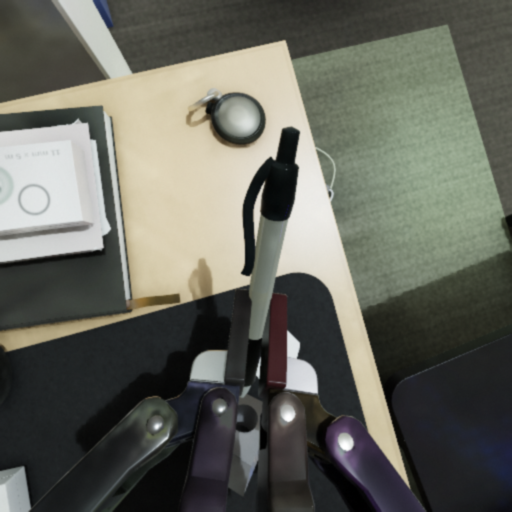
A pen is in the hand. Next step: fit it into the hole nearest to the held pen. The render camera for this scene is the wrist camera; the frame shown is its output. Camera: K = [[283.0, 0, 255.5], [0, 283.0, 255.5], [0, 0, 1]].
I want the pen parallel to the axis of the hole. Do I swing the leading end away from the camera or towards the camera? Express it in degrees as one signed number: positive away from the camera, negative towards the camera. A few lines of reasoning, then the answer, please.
Leading end at (241, 394)
50 mm back along its center line: (252, 338)
If it were straight, that would be at (253, 331)
The difference has a component of 7.0 px towards the camera
At about 1.52 px/mm, that's 7.0 / 1.52 = 4.6 mm
Its tail end leans asin(4.6 / 50) = 5° that way, so its leading end points away from the camera
Answer: -5

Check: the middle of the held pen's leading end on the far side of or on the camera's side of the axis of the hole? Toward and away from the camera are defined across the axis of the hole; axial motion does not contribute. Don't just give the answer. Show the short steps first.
Leading end at (241, 394), hole at (244, 417)
Gap along the axis ≈ 16.2 mm
Pushed straight in, it lands at (238, 411)
Its miss has a component of 5.4 px away from the camera
Scale that way ≈ 1.63 px/mm
Offset = 5.4 / 1.63 = 3.3 mm
Answer: Far side
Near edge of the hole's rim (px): (241, 432)
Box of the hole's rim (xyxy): [230, 404, 258, 432]
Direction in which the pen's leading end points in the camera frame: [-0.13, 0.81, 0.57]
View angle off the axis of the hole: 31 degrees
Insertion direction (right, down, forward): [-0.14, 0.86, 0.49]
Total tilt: 5 degrees
